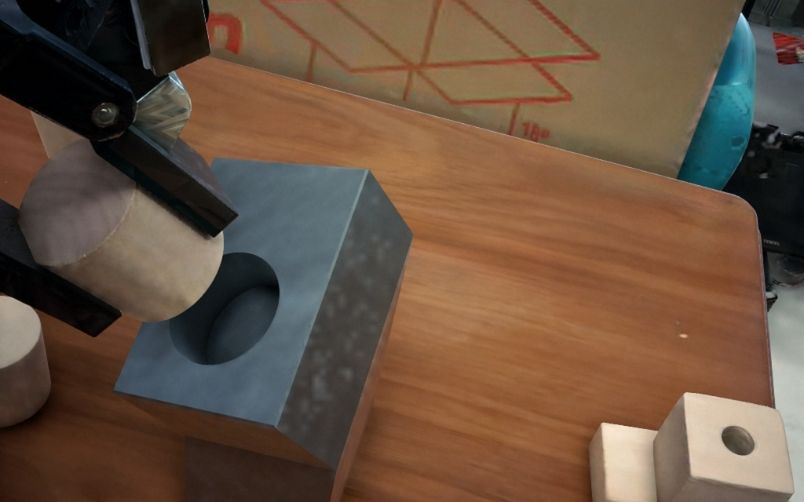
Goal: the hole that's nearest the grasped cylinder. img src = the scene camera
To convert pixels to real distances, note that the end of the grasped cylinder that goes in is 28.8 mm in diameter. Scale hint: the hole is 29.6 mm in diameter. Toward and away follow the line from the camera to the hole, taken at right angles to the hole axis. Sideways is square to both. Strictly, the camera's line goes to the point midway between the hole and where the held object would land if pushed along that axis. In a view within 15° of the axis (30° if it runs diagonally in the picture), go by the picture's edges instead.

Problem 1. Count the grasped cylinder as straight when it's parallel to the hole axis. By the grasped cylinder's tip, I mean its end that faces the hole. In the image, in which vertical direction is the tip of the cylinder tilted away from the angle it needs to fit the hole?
Up

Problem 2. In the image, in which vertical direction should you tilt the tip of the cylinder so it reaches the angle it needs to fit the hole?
Down
